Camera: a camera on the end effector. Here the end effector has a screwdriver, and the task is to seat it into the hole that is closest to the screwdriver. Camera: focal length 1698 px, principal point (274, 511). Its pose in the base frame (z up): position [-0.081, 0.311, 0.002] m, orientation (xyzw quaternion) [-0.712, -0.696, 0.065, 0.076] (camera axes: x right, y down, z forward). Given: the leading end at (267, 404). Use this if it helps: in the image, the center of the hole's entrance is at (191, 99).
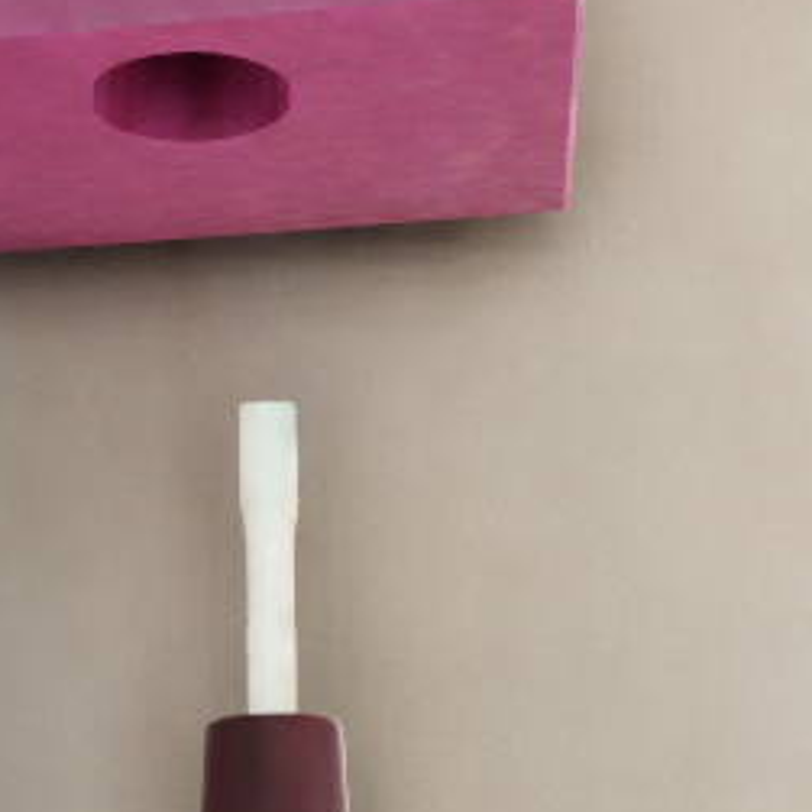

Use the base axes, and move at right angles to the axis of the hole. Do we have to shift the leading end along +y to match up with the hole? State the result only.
No
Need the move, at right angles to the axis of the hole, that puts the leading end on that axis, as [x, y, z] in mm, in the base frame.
[0.0, -5.0, 0.3]
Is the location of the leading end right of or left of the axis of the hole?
Right
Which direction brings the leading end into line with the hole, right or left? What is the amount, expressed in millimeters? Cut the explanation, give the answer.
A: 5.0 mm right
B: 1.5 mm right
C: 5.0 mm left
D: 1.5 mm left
C
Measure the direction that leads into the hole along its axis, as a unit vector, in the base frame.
[-1.00, 0.00, 0.00]
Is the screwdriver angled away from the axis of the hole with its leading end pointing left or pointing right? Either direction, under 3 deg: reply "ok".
ok
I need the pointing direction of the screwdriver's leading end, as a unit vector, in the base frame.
[-1.00, 0.01, -0.04]
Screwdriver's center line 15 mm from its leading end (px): (271, 615)
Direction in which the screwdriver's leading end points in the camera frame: [-0.02, -0.97, 0.23]
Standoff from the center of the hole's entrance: 22.8 mm
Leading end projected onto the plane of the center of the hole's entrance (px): (260, 99)
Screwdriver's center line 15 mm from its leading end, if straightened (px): (272, 617)
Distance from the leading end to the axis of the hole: 5.0 mm
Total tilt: 2 deg
